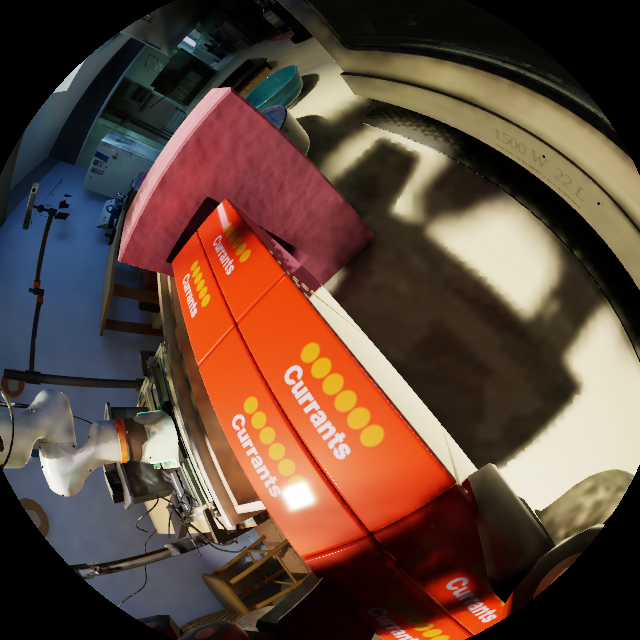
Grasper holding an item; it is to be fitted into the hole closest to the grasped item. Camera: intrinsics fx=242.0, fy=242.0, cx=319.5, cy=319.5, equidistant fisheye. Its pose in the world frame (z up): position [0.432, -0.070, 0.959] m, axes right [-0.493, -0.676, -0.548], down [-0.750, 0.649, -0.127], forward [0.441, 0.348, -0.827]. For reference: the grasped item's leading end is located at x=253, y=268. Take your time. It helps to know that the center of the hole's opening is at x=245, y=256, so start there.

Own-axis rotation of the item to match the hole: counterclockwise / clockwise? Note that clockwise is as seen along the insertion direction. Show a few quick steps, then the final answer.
Across its leading end, its midline runs from x=230, y=293 to x=278, y=243
Matched to the hole, that would run from x=234, y=295 to x=274, y=240
So it's rolled about 9° clockwise
Answer: Counterclockwise
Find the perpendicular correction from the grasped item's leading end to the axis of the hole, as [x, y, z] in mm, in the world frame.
[0.0, 0.9, -0.1]
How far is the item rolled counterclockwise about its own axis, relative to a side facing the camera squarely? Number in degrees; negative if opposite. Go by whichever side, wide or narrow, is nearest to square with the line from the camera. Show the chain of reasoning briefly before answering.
Across its leading end, its midline runs from x=230, y=293 to x=278, y=243
Square to the camera, that would run from x=224, y=288 to x=282, y=249
So it's rolled about 17° counterclockwise
Answer: 17
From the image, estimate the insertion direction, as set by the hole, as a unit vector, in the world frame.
[1.00, 0.00, 0.00]
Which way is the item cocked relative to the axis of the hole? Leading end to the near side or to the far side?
Far side
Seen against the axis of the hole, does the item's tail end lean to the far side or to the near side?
Near side
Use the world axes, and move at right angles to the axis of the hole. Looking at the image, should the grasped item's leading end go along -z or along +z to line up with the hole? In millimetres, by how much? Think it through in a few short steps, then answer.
Move right ≈ -0.7 mm, along [0.00, -0.85, -0.53]
Move to the far side ≈ 0.6 mm, along [0.00, 0.53, -0.85]
z: -0.7 × -0.53 + 0.6 × -0.85 = -0.1 mm
Answer: 0.1 mm -z
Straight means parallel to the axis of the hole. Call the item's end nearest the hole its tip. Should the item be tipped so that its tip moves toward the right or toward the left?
Its tip should move toward the right.
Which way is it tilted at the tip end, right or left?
left
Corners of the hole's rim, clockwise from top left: x=207, y=195, x=309, y=256, x=272, y=296, x=165, y=261
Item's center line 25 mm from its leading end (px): x=274, y=300
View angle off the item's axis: 41°
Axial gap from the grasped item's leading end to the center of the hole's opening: 11.3 mm
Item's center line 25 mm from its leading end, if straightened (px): x=272, y=304
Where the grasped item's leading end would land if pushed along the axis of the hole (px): x=246, y=255
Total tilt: 6°
